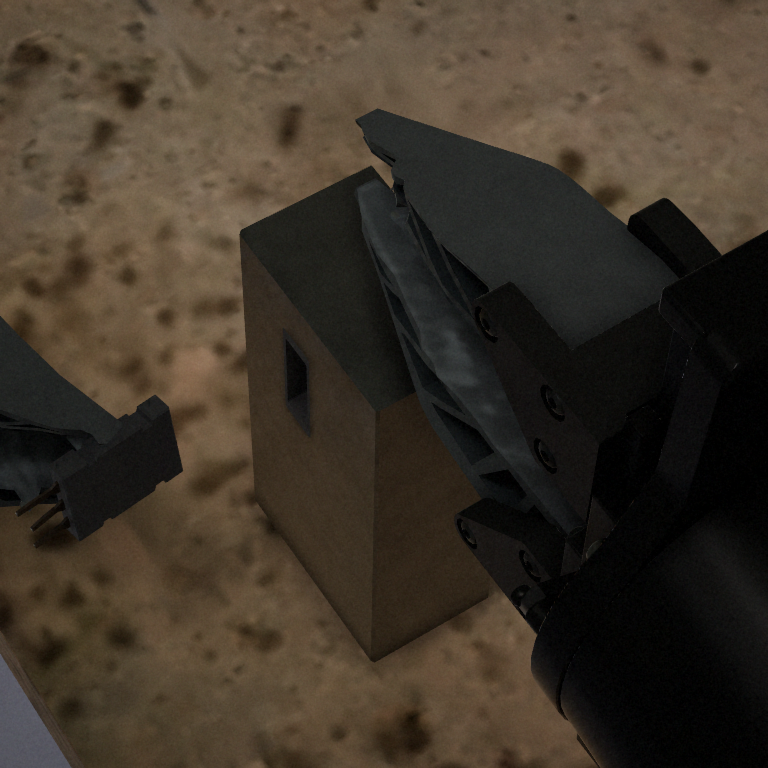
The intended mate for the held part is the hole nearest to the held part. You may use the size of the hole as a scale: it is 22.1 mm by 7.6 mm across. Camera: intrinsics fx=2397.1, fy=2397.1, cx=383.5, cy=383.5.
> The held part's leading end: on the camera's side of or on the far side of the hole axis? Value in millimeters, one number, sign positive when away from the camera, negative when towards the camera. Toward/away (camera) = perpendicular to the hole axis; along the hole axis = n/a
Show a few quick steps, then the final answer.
Leading end at [169, 433], hole at [296, 383]
Gap along the axis ≈ 25.2 mm
Pushed straight in, it lands at [279, 376]
Its miss has a component of 11.9 px away from the camera
Scale that way ≈ 1.42 px/mm
Offset = 11.9 / 1.42 = 8.4 mm
Answer: 8.4

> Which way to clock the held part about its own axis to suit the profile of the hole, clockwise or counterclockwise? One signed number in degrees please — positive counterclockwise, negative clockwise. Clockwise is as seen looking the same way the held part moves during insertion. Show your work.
Across its leading end, its midline runs from [162, 426] to [177, 440]
Matched to the hole, that would run from [161, 424] to [177, 441]
So it's rolled about 9° counterclockwise
Answer: -9

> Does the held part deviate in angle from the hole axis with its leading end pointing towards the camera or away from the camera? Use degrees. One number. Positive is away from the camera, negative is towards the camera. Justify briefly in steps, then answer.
If it were straight, the held part would be seen about 77° from end-on
It's seen about 72° from end-on
Its rear end leans 77 - 72 = 5° towards the camera, so its leading end points away from the camera
Answer: 5

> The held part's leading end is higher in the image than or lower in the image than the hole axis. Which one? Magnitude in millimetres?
Higher, 2.9 mm

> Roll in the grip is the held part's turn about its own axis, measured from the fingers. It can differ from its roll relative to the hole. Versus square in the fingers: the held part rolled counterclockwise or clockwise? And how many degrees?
Counterclockwise, 12°
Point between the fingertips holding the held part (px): [111, 493]
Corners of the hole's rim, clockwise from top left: [285, 337], [306, 365], [307, 428], [287, 401]
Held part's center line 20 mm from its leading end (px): [87, 488]
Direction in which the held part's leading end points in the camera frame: [0.76, -0.53, 0.38]
